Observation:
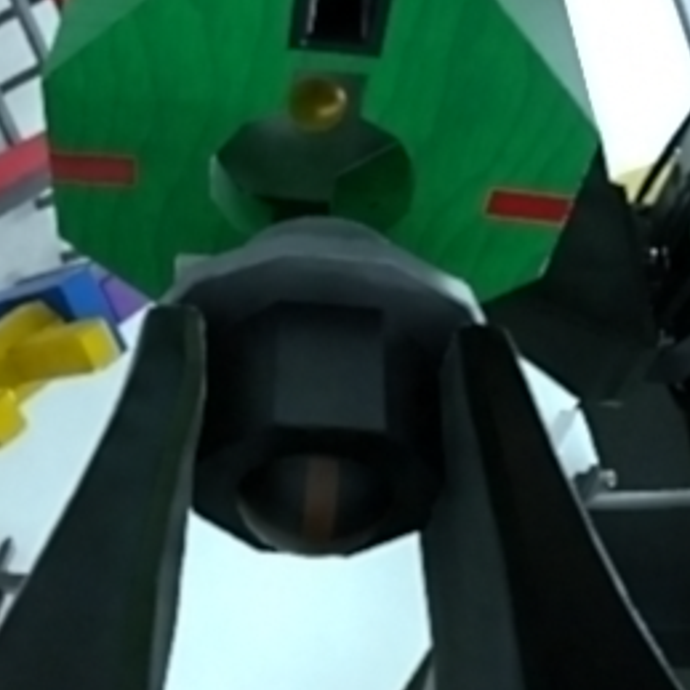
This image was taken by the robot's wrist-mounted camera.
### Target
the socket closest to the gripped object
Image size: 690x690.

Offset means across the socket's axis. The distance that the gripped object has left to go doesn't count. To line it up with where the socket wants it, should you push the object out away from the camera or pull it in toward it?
Pull in

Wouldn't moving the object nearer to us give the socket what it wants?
Yes

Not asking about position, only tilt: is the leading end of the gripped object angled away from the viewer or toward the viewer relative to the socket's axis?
Away

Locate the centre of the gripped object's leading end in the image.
(319, 278)

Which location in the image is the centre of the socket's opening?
(314, 183)

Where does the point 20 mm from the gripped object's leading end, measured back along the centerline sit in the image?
(316, 407)

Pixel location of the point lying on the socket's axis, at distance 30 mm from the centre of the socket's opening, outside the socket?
(309, 386)

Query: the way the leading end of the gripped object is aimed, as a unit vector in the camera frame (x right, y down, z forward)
[-0.01, -0.80, 0.60]

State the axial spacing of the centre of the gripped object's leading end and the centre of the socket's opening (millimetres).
9

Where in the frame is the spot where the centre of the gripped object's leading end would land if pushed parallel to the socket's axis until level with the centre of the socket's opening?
(320, 227)
